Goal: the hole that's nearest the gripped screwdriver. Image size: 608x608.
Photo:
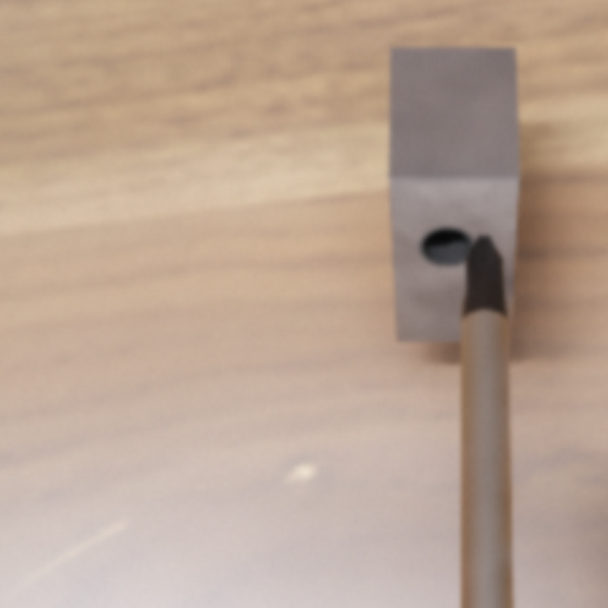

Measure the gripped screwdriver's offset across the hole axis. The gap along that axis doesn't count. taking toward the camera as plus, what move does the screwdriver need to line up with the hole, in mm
-7.3 mm
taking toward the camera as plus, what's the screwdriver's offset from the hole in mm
+7.3 mm
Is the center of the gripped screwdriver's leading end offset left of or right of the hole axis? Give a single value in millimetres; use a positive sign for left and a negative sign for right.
-4.8
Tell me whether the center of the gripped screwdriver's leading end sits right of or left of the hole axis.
right
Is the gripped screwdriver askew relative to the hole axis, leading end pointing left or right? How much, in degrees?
right, 1°
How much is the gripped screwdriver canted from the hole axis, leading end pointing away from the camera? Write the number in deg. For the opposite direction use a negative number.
-1
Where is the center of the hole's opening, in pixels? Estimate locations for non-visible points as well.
(447, 247)
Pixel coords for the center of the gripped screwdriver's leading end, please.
(484, 238)
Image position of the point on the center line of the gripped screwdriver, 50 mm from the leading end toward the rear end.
(485, 576)
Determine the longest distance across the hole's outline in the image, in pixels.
50 px
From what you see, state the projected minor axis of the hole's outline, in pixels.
35 px
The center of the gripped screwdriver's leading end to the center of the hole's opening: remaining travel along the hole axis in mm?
5.2 mm
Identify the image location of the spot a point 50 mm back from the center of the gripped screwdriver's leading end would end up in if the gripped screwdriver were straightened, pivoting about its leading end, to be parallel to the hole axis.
(490, 571)
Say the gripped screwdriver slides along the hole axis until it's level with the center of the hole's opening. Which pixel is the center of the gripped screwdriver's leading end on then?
(483, 207)
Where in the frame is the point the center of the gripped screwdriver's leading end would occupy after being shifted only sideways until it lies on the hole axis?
(447, 277)
